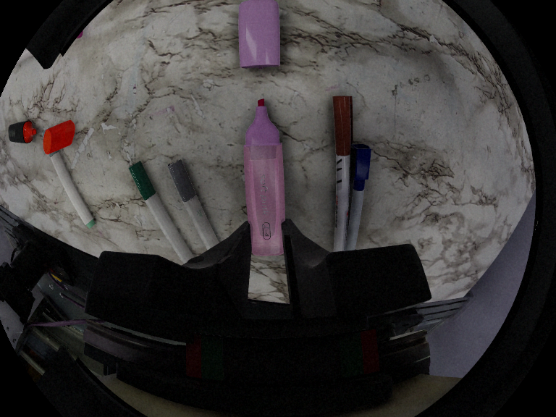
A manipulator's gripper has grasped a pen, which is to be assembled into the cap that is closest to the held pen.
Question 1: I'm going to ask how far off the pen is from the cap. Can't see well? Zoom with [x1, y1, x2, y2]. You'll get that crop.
[220, 40, 320, 140]
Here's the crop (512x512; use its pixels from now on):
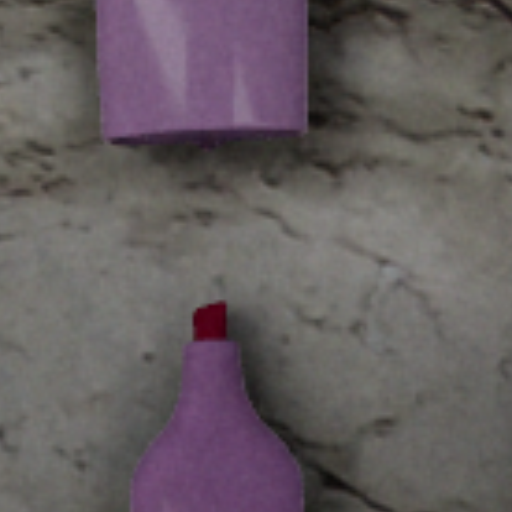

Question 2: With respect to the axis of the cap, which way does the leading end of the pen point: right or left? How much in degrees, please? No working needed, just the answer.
0°

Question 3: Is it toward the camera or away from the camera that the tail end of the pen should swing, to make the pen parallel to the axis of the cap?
Away

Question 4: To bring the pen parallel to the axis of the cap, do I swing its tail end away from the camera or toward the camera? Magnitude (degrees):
Away, 16°

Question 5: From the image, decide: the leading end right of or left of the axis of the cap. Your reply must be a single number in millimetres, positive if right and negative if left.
-0.2

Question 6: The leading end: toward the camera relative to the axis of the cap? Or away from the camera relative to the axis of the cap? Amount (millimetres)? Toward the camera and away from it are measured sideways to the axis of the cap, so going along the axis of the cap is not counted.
Unclear from this view: somewhere between 9.0 mm toward and 11.0 mm away. A closer look or another angle would help.

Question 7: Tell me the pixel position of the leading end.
(209, 301)

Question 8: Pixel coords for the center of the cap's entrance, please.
(205, 136)

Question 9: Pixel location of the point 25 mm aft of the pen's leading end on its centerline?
(217, 492)

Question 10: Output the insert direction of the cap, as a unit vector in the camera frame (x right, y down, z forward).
[-0.02, -0.83, -0.56]

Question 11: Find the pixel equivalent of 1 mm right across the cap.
8.6

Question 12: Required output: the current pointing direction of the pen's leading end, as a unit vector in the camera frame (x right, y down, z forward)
[-0.04, -0.95, -0.30]

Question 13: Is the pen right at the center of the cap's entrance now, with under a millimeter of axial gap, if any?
No

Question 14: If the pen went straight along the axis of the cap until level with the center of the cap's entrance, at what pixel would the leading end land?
(204, 141)

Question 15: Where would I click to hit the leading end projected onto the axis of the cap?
(211, 304)

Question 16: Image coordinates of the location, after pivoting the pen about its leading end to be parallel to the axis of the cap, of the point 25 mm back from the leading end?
(217, 487)
